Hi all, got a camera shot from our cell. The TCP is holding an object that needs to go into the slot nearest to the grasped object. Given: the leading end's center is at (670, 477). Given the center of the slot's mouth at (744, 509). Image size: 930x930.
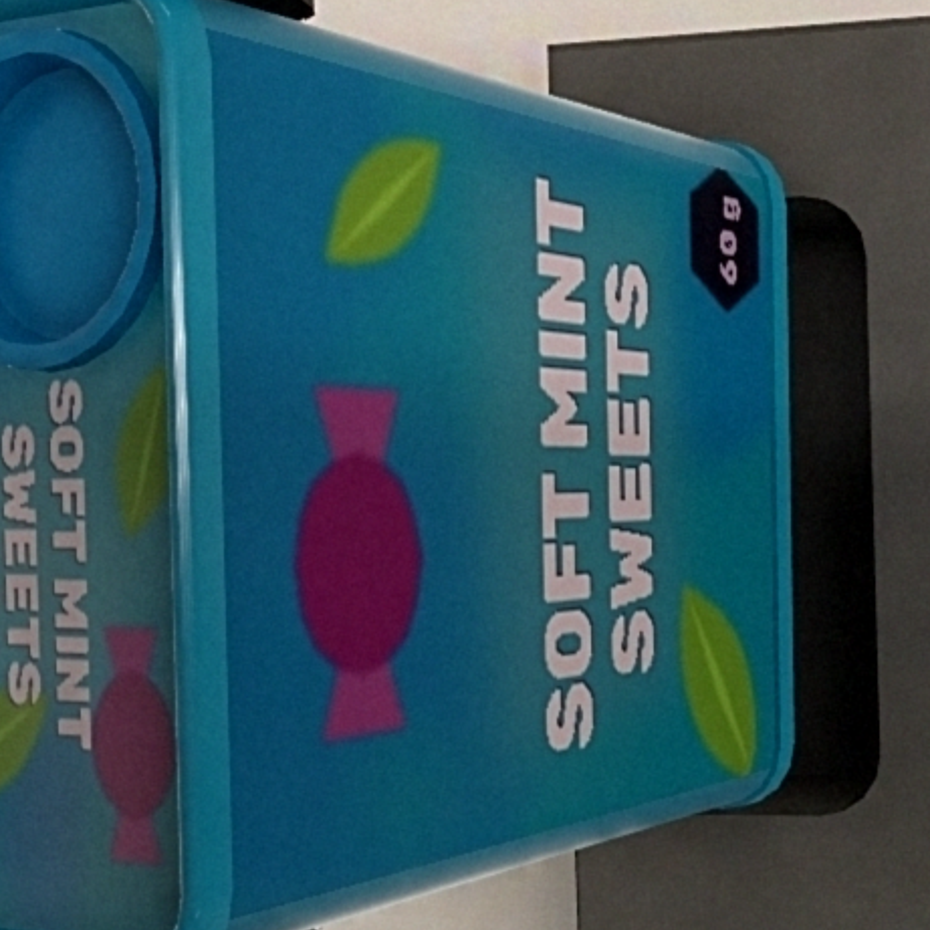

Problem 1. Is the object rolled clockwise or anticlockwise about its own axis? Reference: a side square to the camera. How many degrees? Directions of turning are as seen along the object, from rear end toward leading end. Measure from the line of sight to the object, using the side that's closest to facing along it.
0.4° anticlockwise

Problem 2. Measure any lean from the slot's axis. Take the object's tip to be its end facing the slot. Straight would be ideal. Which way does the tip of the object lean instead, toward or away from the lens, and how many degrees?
Toward the lens, 13.0°

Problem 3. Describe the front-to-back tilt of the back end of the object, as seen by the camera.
Leaning away from the camera

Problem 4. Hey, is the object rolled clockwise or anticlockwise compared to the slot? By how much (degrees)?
0.7° clockwise

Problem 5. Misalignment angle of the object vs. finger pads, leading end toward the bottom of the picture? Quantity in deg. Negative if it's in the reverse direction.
-0.1

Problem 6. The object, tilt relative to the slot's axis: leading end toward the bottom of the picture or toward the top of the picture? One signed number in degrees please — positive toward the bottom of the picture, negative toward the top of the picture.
+0.7

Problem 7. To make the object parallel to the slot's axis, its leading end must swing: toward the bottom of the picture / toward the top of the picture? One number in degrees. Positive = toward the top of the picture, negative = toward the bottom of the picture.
+0.7

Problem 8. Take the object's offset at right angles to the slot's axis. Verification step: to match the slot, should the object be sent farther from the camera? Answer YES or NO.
NO

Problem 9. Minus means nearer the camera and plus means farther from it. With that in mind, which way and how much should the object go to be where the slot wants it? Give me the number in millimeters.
-3.6 mm

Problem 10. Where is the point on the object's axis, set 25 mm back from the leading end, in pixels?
(556, 477)

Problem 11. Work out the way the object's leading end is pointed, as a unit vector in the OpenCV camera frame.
[0.42, -0.04, 0.91]

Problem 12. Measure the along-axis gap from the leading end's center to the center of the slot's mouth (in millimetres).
20.1

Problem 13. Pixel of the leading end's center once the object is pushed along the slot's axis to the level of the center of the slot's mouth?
(718, 476)

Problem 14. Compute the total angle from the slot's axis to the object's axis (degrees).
13.0
